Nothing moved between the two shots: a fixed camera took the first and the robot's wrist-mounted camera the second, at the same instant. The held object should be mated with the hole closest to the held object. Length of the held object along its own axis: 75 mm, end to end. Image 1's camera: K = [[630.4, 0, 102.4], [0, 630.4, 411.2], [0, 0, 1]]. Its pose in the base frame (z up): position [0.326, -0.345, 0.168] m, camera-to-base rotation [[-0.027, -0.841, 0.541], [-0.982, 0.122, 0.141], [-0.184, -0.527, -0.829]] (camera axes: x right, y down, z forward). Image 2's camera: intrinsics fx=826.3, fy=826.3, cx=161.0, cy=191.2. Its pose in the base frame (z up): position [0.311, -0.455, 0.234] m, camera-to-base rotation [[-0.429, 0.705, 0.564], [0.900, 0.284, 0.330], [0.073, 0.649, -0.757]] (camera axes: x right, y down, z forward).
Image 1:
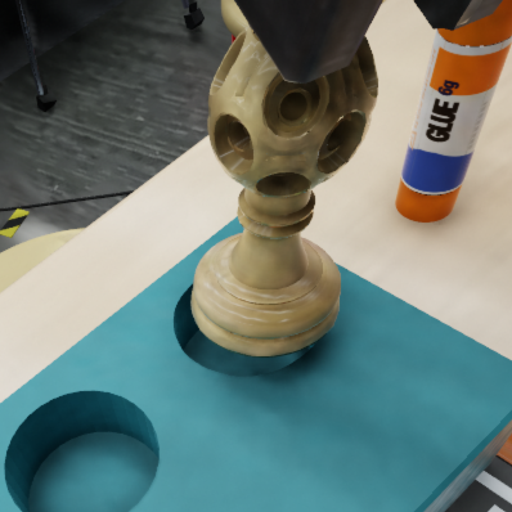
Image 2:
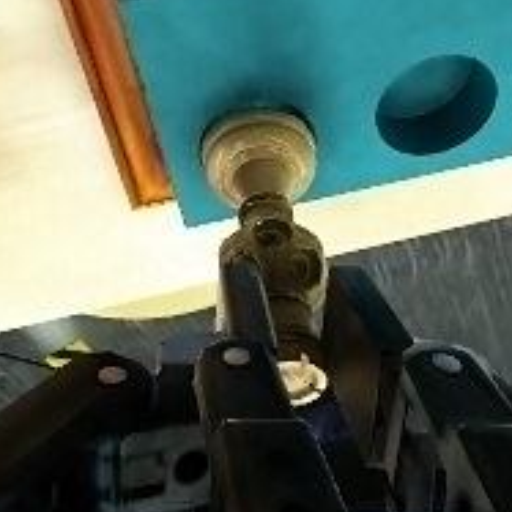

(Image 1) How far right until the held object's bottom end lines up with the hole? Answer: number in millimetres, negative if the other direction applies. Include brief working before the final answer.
Leading end at [262, 305], hole at [246, 316]
Gap along the axis ≈ 6.9 mm
Pushed straight in, it lands at [261, 325]
Its miss has a component of 16.1 px right
Scale that way ≈ 4.58 px/mm
Offset = 16.1 / 4.58 = 3.5 mm
Final answer: -3.5
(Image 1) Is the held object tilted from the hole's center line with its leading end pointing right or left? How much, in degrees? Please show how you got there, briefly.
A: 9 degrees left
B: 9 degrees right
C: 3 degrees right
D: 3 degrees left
Leading end at [262, 305]
30 mm back along its center line: [276, 183]
If it were straight, that would be at [267, 190]
The difference has a component of 9.7 px right
At about 5.93 px/mm, that's 9.7 / 5.93 = 1.6 mm
Its back end leans asin(1.6 / 30) = 3° that way, so its leading end points left
Final answer: D
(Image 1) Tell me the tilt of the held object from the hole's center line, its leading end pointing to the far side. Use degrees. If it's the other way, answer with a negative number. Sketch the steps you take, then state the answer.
If it were straight, the held object would be seen about 41° from end-on
It's seen about 44° from end-on
Its back end leans 44 - 41 = 3° to the far side, so its leading end points to the near side
Final answer: -3
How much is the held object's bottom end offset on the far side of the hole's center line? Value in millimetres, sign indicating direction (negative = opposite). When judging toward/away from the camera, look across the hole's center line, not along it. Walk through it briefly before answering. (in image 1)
Image 1: leading end at [262, 305], hole at [246, 316]
Image 2: leading end at [257, 152], hole at [256, 148]
Let g be the gap along the axis, d the offset away from image 1's camera, and s the offset to the right in image 1
s ≈ 3.5 mm
In image 1 it looks 2.3 mm out along the axis: 0.65 g + 0.76 d - 0.01 s = 2.3
In image 2 it looks -0.1 mm across the axis (right is positive): -0.78 d - 0.63 s = -0.1
Solving: g = 6.7 mm, d = -2.7 mm
Final answer: -2.7
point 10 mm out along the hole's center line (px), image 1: [246, 285]
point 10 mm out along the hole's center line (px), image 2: [262, 171]
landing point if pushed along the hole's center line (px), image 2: [253, 136]
